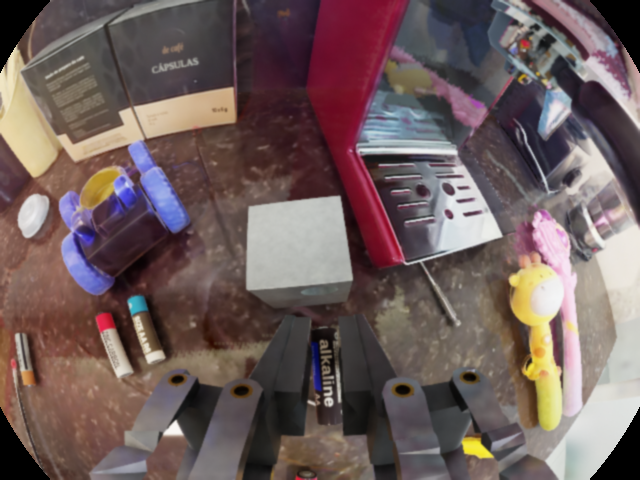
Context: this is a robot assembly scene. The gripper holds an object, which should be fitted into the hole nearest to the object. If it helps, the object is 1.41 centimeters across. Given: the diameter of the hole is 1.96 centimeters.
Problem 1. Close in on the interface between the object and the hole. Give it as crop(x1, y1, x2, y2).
crop(210, 240, 410, 440)
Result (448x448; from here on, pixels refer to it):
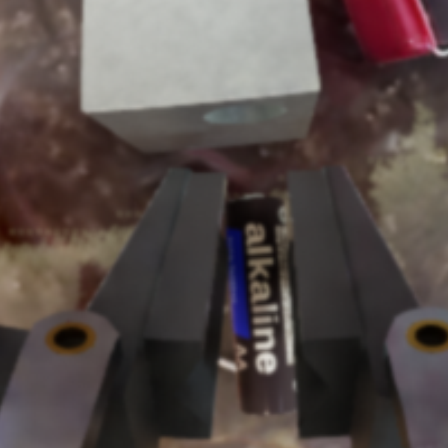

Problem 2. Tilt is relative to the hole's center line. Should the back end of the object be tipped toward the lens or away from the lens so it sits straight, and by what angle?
Away from the lens, 4.8°

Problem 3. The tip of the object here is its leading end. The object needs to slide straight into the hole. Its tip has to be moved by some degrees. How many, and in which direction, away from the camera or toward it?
4.8 degrees, toward the camera.

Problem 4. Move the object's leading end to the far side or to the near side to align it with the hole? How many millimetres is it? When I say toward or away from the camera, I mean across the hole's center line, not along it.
Hard to tell from this view: somewhere between 7.0 mm to the near side and 4.0 mm to the far side. I'd look again from closer, or from another side.

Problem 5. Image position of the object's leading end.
[253, 195]

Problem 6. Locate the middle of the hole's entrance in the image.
[245, 114]

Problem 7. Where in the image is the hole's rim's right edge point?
[286, 110]

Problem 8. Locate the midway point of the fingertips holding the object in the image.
[257, 219]

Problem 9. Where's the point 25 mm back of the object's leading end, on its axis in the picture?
[263, 303]

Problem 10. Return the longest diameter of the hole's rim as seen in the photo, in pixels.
82 px

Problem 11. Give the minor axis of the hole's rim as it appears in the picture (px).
18 px

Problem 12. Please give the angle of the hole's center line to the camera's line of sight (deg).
77.2 degrees

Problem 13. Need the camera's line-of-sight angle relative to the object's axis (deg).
80.8 degrees

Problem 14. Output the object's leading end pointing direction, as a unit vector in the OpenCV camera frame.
[-0.08, -0.87, 0.49]

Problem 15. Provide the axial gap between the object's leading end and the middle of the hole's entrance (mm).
19.6 mm

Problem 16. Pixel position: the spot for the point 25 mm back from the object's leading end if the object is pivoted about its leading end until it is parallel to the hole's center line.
[264, 302]

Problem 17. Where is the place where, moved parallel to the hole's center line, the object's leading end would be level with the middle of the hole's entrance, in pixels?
[246, 114]
